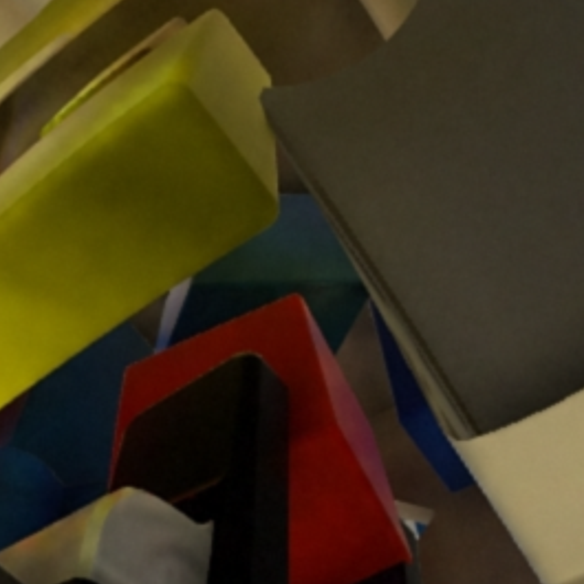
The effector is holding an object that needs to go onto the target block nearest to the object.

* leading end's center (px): (251, 397)
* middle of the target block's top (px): (251, 352)
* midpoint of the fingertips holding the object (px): (282, 475)
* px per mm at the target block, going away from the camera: 4.7
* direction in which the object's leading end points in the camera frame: [-0.04, -0.66, 0.75]
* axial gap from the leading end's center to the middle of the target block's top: 12.9 mm
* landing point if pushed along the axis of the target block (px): (251, 351)
